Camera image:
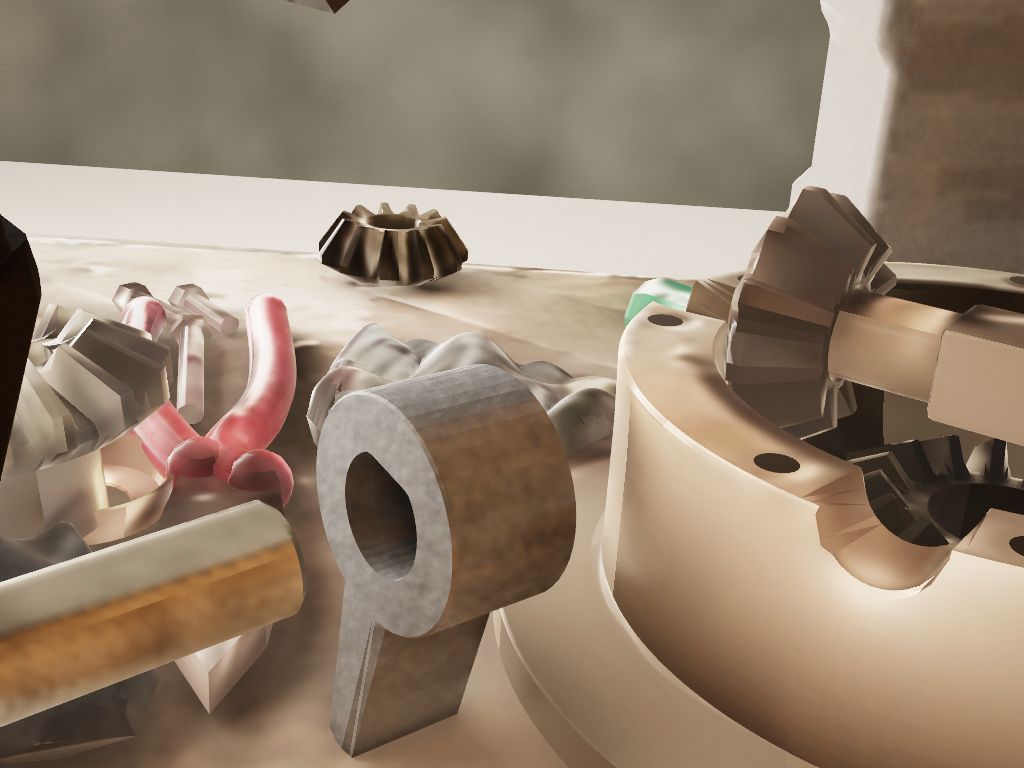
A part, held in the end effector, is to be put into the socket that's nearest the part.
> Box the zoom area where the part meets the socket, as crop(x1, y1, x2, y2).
crop(0, 198, 570, 768)
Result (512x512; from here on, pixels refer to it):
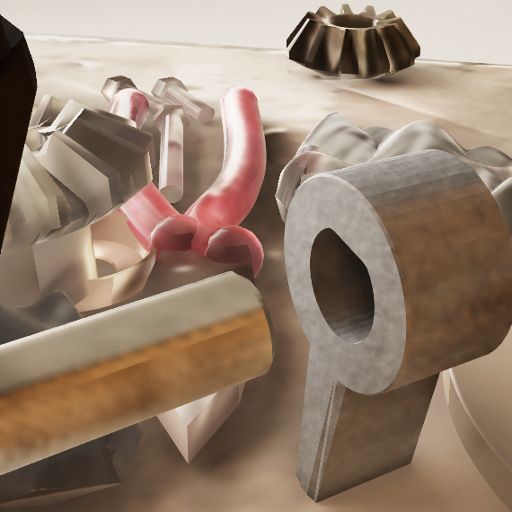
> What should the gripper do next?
Swing the part's back end 2.4° up in the image and 2.8° towards the camera, pivoting on its leading end. Move the part 1.5 mm up in the image and 1.8 mm towards the camera. Then guide it straight in.
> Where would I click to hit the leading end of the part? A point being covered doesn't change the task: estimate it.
(252, 320)
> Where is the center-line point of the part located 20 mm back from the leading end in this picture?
(150, 356)
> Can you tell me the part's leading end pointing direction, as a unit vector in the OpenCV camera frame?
[0.80, -0.24, 0.55]
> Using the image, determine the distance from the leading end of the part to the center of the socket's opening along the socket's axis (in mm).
18.7
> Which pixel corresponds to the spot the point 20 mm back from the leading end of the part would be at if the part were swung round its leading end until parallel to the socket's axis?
(151, 351)
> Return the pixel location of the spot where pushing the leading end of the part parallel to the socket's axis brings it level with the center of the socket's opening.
(338, 294)
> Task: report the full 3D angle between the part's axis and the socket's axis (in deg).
3.7
